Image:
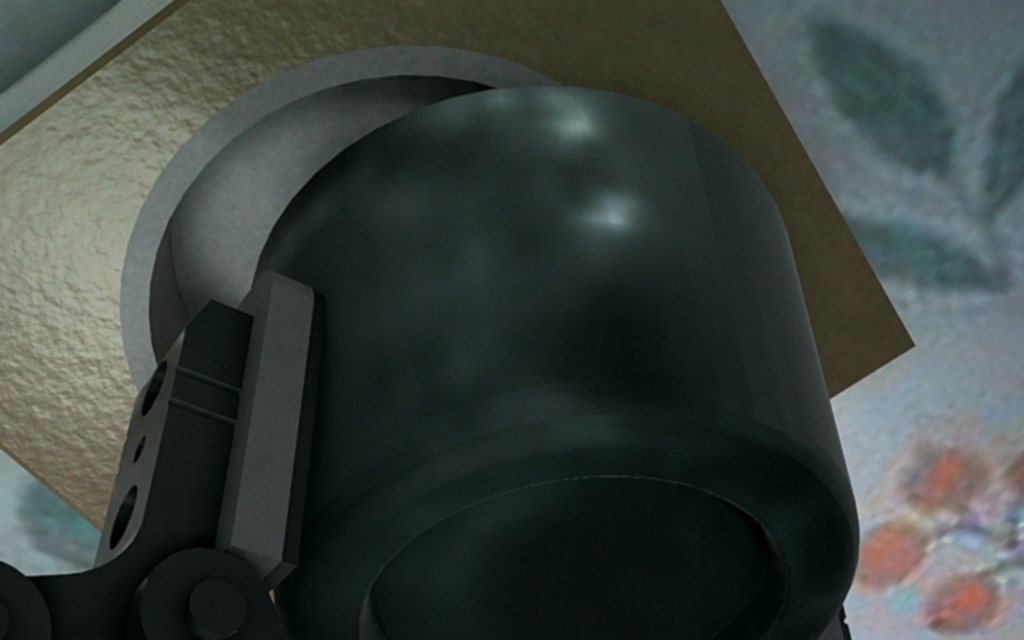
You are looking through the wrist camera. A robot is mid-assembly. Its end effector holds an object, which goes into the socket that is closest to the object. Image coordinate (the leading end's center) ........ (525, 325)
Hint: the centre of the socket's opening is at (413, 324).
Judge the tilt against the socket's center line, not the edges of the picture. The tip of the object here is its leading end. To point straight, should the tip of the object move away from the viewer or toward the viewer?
away
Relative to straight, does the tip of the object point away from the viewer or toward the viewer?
toward
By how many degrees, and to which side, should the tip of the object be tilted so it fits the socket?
5° to the left
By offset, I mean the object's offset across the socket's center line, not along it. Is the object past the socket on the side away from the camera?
No
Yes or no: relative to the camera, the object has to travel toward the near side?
No
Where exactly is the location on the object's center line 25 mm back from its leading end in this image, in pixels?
(547, 453)
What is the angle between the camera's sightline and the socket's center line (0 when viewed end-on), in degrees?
29 deg
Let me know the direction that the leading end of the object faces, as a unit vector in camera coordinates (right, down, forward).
[-0.10, -0.65, 0.75]
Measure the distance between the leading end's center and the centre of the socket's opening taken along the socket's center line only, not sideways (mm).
13 mm
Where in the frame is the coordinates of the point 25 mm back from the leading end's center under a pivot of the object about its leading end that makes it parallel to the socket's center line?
(557, 420)
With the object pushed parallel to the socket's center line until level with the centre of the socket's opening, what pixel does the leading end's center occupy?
(511, 284)
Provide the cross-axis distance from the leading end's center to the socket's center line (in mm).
16 mm
